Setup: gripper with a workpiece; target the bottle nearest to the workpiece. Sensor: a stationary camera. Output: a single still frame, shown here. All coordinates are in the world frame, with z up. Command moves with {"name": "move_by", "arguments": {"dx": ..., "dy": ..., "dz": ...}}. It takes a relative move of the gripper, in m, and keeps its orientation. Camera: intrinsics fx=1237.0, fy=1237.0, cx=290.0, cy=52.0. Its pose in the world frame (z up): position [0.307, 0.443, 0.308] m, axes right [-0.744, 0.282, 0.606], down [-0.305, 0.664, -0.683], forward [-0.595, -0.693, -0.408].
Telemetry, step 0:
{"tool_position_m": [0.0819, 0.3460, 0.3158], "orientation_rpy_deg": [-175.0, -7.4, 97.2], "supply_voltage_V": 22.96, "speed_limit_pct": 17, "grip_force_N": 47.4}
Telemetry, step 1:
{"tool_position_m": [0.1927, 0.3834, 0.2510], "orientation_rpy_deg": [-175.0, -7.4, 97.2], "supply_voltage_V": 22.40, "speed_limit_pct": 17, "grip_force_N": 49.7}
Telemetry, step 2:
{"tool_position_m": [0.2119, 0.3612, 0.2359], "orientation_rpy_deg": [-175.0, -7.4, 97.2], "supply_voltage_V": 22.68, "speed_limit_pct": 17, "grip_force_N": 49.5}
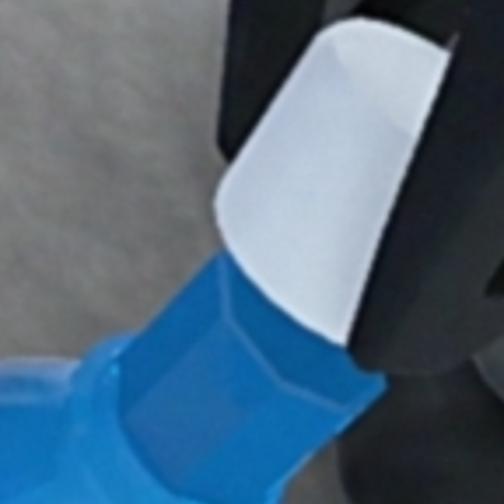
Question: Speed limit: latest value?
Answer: 17%
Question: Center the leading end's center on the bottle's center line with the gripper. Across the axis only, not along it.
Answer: {"name": "move_by", "arguments": {"dx": 0.0005, "dy": 0.0043, "dz": 0.0000}}
